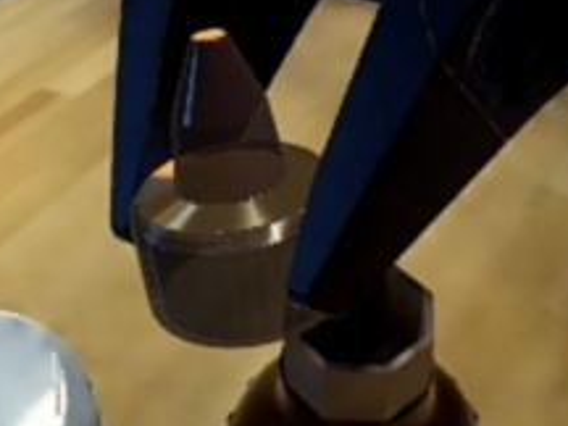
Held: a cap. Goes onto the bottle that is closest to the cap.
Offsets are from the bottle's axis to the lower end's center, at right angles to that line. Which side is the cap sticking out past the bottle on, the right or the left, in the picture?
left
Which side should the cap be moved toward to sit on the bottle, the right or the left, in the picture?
right
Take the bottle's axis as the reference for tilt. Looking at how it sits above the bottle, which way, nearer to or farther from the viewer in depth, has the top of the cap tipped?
Away from the viewer
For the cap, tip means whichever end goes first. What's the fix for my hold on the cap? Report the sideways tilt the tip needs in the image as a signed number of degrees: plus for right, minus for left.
-5°
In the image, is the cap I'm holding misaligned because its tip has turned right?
Yes
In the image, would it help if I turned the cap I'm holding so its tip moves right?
No
